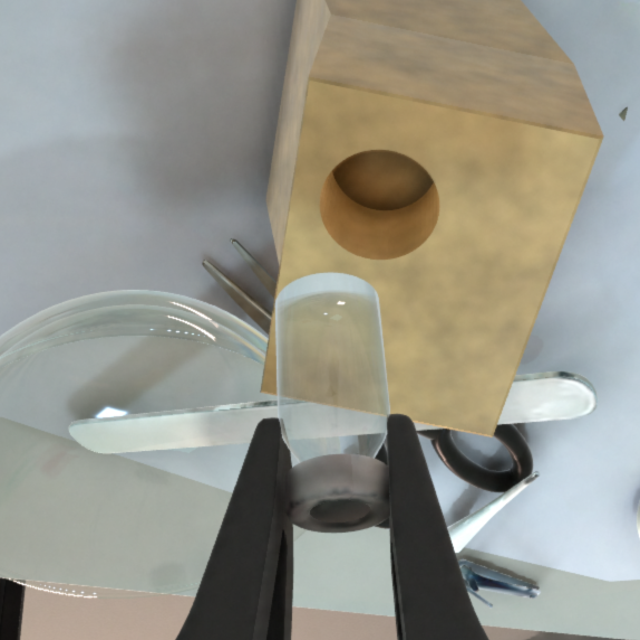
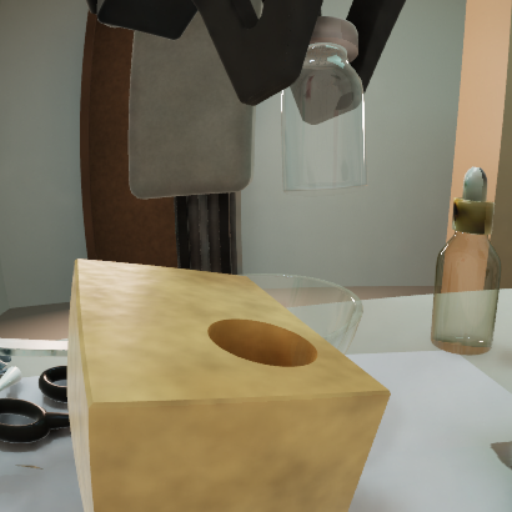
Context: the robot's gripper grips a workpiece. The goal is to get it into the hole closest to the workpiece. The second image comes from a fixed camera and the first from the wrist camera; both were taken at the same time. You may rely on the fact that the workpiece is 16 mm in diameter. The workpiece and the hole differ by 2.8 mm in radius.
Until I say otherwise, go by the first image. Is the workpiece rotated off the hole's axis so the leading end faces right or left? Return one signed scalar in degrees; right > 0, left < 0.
-11
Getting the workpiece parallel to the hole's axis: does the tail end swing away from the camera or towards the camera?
Towards
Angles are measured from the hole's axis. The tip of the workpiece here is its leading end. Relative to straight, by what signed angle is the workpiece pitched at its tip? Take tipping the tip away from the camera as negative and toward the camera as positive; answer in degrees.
+21°
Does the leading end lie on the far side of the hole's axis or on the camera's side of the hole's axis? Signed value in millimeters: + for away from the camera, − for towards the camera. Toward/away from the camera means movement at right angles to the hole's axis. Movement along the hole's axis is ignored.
3
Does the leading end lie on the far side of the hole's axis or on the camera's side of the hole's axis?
Far side
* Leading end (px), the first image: [327, 305]
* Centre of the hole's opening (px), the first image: [379, 206]
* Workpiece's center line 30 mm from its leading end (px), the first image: [338, 484]
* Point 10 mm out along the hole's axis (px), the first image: [376, 233]
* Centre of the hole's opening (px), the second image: [263, 340]
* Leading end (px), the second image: [325, 189]
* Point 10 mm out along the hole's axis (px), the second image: [276, 290]
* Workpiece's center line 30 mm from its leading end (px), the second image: [322, 50]
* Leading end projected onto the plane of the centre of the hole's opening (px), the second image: [282, 334]
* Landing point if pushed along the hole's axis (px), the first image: [343, 216]
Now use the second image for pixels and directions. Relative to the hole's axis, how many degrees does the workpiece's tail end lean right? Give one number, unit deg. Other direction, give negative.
-20
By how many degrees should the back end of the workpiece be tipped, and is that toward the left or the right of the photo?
20°, toward the right.
